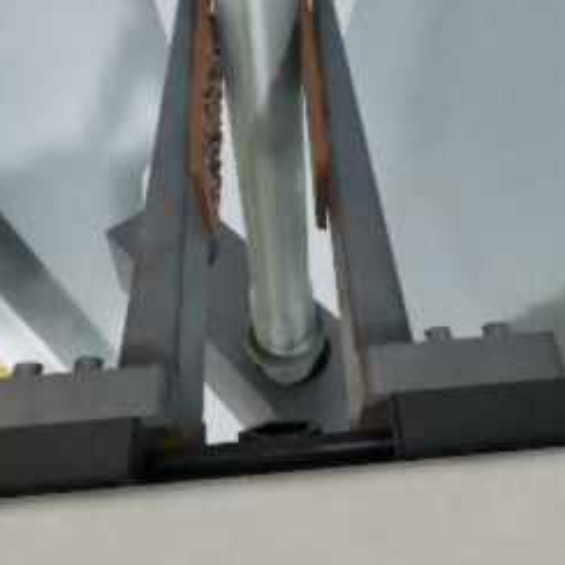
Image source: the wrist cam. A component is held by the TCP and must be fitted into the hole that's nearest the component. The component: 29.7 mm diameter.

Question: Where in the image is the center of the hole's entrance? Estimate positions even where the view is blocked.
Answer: (292, 349)
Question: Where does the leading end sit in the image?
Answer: (287, 358)
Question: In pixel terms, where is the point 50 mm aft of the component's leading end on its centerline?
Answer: (281, 287)
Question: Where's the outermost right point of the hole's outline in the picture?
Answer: (330, 345)
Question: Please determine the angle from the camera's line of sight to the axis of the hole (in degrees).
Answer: 36°
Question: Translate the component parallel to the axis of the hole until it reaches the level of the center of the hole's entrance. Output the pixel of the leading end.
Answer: (288, 361)
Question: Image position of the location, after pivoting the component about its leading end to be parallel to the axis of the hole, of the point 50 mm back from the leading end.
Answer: (281, 269)
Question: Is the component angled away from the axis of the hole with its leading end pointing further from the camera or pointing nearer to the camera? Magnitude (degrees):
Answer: Further, 8°
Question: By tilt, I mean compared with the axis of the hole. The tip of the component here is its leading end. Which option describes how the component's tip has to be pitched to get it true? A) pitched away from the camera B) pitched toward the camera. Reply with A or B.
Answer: B
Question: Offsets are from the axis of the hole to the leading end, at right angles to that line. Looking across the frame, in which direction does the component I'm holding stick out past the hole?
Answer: To the left.
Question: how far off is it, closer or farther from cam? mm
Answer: closer, 5 mm
